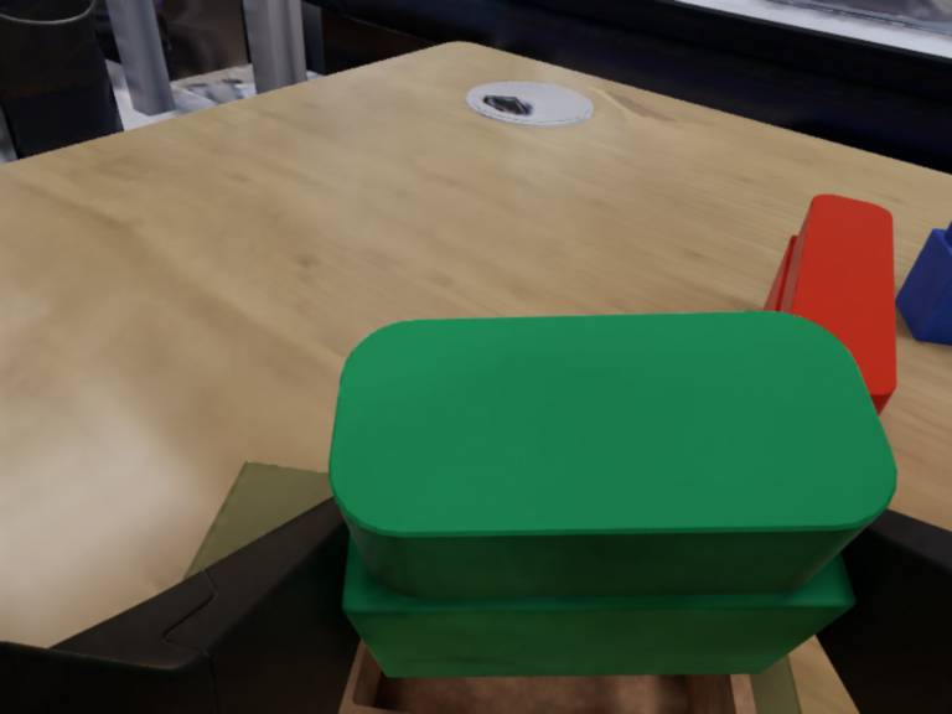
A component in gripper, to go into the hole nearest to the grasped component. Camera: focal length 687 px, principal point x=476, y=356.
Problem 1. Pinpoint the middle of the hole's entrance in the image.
x=549, y=636
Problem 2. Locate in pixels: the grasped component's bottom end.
x=565, y=581
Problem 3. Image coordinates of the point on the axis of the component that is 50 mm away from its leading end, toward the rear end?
x=594, y=446
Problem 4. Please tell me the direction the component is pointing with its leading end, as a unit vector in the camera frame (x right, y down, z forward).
[0.04, 0.59, 0.81]
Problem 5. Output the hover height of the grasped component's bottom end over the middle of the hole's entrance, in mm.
16.2 mm
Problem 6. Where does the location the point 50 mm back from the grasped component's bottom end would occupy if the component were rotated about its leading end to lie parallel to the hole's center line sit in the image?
x=619, y=367
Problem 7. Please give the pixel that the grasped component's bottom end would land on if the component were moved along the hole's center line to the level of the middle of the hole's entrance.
x=553, y=629
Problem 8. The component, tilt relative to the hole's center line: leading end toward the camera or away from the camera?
Away
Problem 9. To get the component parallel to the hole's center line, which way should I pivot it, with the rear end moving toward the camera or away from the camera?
Away
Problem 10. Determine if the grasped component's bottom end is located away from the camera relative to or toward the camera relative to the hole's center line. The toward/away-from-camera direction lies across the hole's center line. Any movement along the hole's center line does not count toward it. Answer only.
Away
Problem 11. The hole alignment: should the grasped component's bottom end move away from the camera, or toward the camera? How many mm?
Toward, 1.8 mm
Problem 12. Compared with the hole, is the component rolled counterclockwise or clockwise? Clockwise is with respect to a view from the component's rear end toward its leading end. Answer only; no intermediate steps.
Counterclockwise
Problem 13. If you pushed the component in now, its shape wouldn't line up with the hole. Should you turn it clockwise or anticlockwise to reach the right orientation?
Turn it clockwise.
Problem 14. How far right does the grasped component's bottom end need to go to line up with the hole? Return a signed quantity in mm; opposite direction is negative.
-0.5
